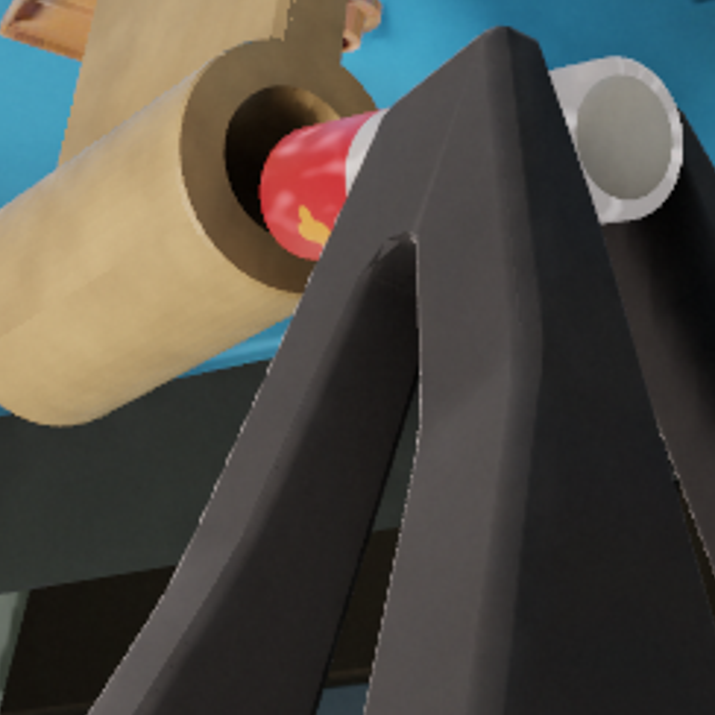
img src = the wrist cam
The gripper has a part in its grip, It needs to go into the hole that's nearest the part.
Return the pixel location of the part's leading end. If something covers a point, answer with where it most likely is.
[307, 193]
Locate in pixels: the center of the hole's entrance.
[292, 162]
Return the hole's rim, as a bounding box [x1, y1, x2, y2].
[224, 86, 358, 241]
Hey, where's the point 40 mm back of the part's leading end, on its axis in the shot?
[591, 142]
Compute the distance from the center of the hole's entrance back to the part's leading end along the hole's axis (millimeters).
3.3 mm
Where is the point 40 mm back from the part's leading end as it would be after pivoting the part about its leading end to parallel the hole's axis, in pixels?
[610, 13]
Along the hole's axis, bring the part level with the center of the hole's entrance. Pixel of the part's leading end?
[287, 206]
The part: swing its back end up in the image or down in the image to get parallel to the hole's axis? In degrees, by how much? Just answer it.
up, 9°
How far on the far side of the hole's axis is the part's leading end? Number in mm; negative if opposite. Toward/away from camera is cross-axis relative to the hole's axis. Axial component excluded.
-2.6
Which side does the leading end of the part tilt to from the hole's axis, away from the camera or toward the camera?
away
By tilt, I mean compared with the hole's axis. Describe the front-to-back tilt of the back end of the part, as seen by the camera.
Leaning toward the camera
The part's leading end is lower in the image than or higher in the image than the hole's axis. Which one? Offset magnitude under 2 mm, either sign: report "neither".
lower
